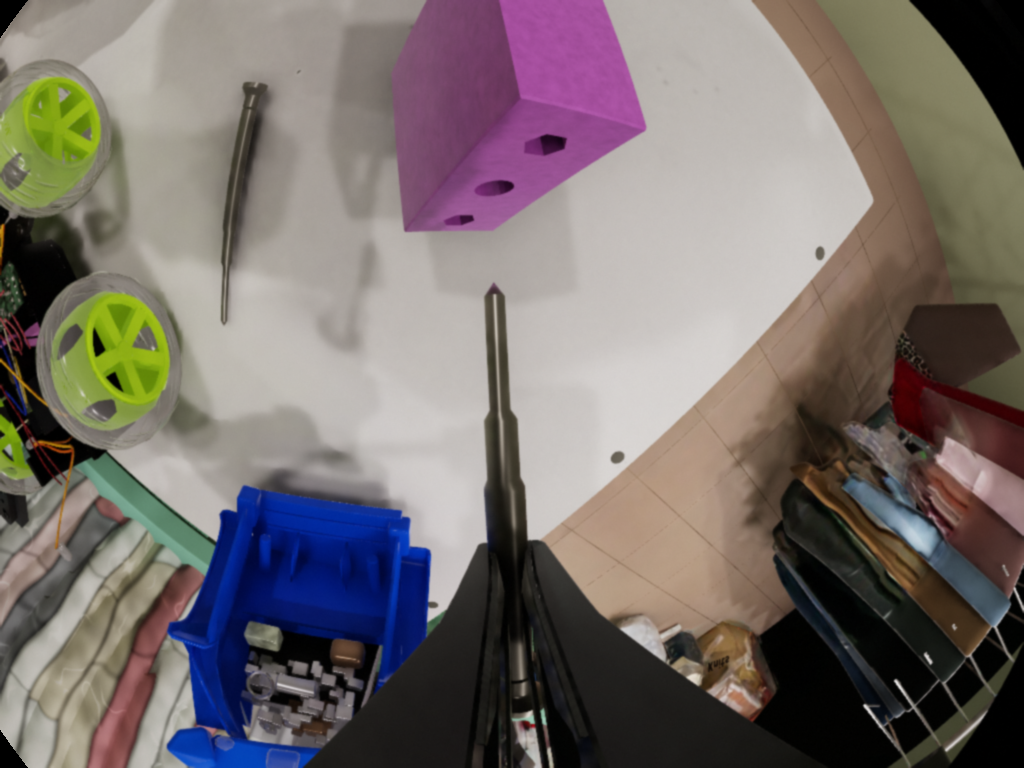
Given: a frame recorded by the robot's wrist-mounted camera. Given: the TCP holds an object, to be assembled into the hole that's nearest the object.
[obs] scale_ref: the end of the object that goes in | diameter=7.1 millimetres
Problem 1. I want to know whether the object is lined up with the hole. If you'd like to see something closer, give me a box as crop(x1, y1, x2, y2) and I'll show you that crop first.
crop(320, 70, 670, 420)
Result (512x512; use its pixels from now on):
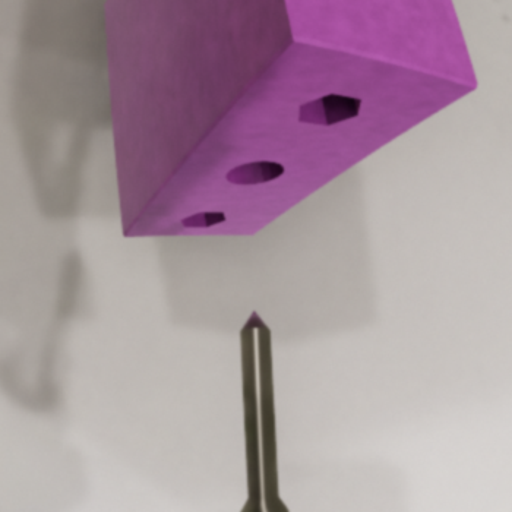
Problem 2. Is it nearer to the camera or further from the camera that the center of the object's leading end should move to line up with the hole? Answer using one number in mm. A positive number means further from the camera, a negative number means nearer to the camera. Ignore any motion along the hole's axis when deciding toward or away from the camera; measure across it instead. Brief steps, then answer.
Leading end at x=254, y=310, hole at x=254, y=173
Gap along the axis ≈ 20.2 mm
Pushed straight in, it lands at x=235, y=184
Its miss has a component of 7.8 px further from the camera
Scale that way ≈ 2.45 px/mm
Offset = 7.8 / 2.45 = 3.2 mm
Final answer: -3.2
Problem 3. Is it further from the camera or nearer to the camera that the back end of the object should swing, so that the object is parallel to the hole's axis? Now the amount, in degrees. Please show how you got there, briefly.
If it were straight, the object would be seen about 80° from end-on
It's seen about 77° from end-on
Its back end leans 80 - 77 = 3° nearer to the camera, so its leading end points further from the camera
Final answer: further, 3°
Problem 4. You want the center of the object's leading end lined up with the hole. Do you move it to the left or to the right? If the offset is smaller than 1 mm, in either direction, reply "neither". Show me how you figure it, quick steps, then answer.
Leading end at x=254, y=310, hole at x=254, y=173
Gap along the axis ≈ 20.2 mm
Pushed straight in, it lands at x=235, y=184
Its miss has a component of 21.0 px to the left
Scale that way ≈ 6.68 px/mm
Offset = 21.0 / 6.68 = 3.1 mm
Final answer: right
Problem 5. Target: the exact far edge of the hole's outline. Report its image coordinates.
x=256, y=184
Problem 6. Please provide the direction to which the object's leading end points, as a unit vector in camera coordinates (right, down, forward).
[-0.05, -1.00, -0.01]
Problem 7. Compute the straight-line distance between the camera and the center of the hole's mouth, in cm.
9.5 cm
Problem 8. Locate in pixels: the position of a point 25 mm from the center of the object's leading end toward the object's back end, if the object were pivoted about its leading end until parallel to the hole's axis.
x=279, y=478
